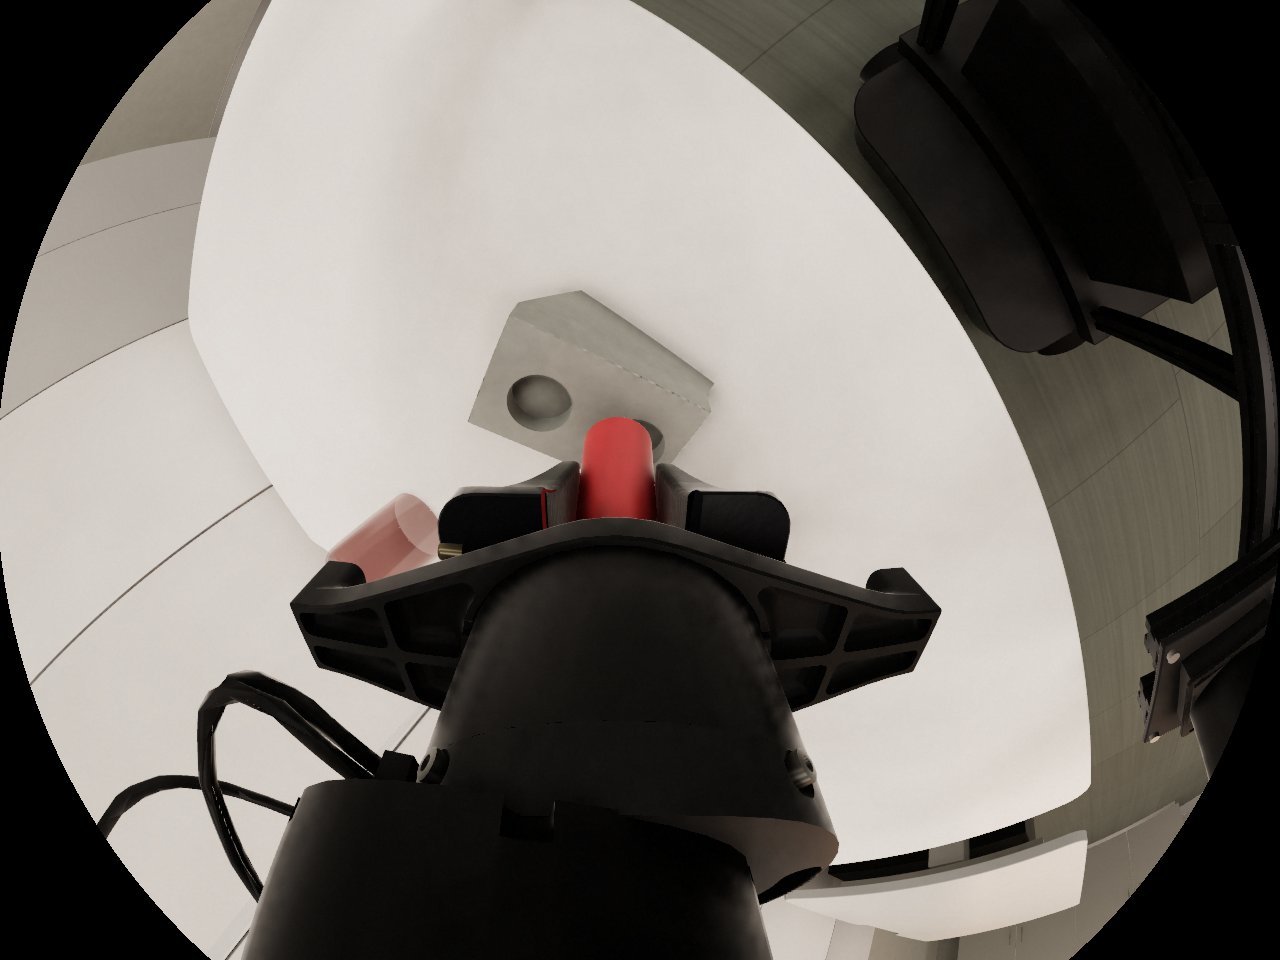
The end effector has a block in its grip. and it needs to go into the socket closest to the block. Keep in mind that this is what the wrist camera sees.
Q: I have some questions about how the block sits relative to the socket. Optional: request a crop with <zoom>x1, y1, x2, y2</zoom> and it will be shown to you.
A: <zoom>470, 300, 700, 530</zoom>
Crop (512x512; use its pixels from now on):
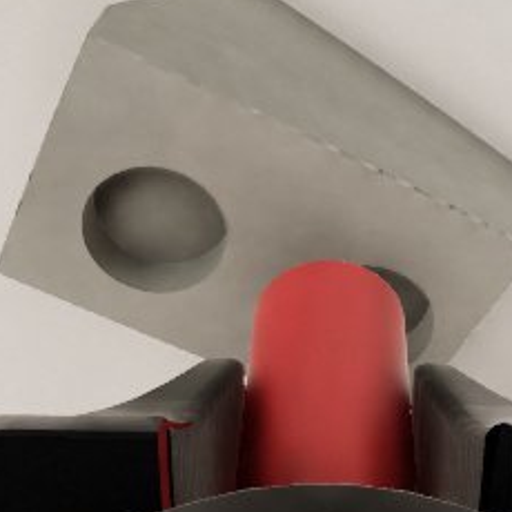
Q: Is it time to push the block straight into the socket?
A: Not yet. Move the block 6.8 mm right and 12.1 mm away from the camera. Then push it straight in.
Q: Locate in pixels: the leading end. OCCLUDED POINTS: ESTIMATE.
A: (329, 321)
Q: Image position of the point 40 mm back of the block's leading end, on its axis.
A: (326, 475)
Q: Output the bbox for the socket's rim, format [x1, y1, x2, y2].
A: [293, 265, 434, 378]
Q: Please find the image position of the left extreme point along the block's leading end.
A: (253, 320)
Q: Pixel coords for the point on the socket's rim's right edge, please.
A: (434, 326)
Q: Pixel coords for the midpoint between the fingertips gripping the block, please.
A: (326, 424)
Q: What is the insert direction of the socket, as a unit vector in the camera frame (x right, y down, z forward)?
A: [-0.01, -0.66, 0.75]
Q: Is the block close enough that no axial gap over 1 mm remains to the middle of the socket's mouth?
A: No
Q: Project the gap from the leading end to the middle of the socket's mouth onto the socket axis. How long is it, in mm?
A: 15.4 mm
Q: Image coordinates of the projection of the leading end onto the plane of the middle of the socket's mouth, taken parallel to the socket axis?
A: (331, 275)
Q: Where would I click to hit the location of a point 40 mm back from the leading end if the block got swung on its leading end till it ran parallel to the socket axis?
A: (322, 475)
